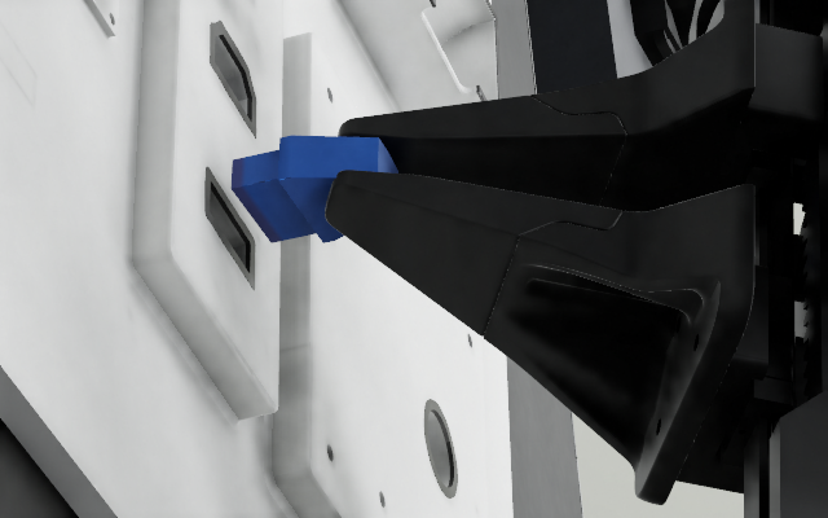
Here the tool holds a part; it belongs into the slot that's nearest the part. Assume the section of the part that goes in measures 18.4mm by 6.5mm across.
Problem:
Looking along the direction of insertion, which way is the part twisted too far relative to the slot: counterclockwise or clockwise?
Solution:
counterclockwise
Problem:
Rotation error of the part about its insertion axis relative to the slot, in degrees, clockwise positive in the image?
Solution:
-4
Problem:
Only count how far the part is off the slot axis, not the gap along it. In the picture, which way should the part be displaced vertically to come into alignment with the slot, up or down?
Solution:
Down
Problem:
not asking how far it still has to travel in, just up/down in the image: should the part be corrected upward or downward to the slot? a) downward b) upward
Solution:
a
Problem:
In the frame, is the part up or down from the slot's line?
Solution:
It's up from the line in the frame.
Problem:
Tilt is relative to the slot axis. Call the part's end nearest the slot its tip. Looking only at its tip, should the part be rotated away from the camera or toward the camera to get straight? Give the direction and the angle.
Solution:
Toward the camera, 3°
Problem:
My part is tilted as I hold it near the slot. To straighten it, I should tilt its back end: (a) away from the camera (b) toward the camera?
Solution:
a
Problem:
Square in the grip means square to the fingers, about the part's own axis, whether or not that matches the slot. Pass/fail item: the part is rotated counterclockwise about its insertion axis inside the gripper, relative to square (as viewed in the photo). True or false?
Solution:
True
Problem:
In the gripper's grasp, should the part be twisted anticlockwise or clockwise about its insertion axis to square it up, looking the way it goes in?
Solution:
Clockwise
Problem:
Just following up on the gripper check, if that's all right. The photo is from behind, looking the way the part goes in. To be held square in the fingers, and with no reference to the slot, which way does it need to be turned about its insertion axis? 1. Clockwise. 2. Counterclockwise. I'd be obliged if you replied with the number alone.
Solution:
1
